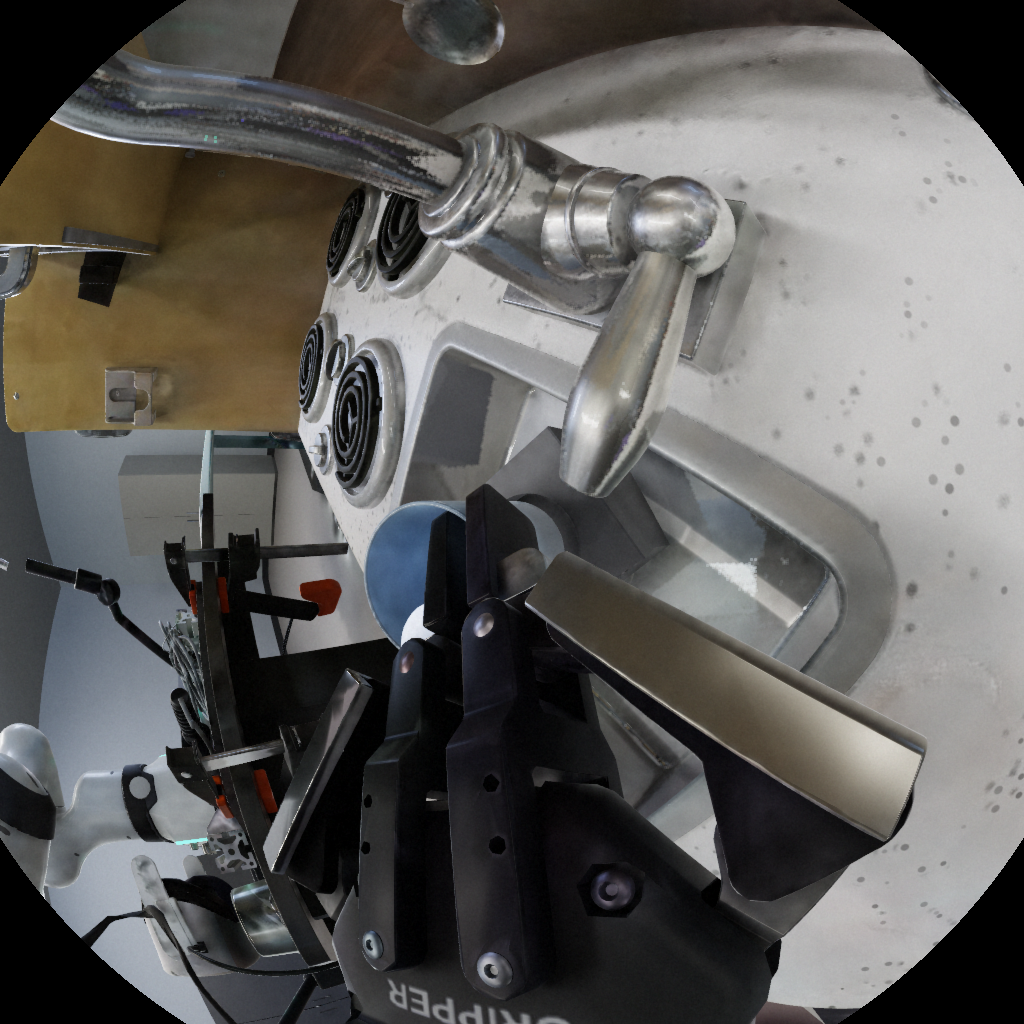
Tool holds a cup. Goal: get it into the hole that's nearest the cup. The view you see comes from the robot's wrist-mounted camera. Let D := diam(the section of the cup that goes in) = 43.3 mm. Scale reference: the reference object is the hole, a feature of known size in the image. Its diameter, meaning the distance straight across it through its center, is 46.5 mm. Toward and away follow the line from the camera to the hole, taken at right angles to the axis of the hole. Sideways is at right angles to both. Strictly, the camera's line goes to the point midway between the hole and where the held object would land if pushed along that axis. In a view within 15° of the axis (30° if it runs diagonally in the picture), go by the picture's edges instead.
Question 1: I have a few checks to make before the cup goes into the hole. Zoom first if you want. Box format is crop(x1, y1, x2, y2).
crop(460, 470, 650, 660)
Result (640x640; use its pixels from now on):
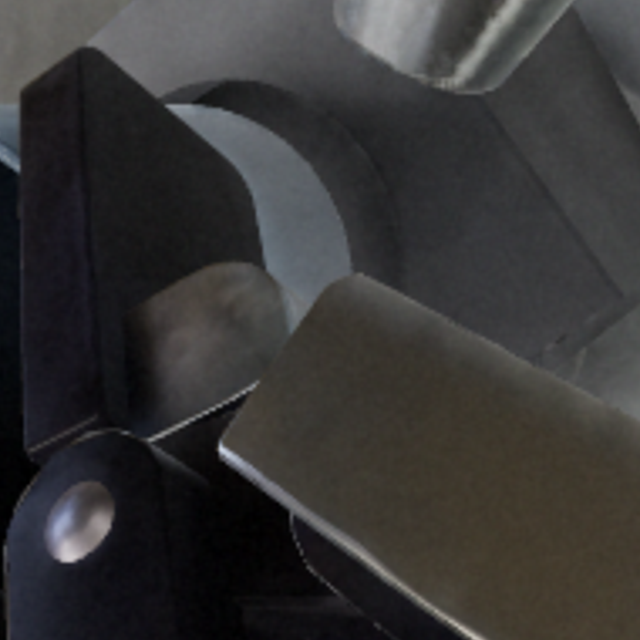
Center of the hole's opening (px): (234, 255)
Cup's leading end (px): (191, 273)
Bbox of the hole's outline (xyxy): [83, 79, 401, 424]
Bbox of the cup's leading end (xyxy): [42, 104, 354, 436]
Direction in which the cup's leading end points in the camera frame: [0.40, -0.08, 0.92]
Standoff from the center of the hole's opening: 14 mm
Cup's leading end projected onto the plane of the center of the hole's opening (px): (239, 253)
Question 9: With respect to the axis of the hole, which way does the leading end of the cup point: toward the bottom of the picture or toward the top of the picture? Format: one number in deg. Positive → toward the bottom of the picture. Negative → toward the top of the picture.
0
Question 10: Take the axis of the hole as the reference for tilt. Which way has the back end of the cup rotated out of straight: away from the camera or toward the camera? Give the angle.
Toward the camera, 5°
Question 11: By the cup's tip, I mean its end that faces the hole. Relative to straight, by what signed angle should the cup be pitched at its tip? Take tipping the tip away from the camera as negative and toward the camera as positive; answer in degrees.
+5°
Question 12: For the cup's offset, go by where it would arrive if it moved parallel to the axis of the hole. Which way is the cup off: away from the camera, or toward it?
toward
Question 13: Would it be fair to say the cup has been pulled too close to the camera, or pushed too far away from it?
pulled
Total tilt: 5°
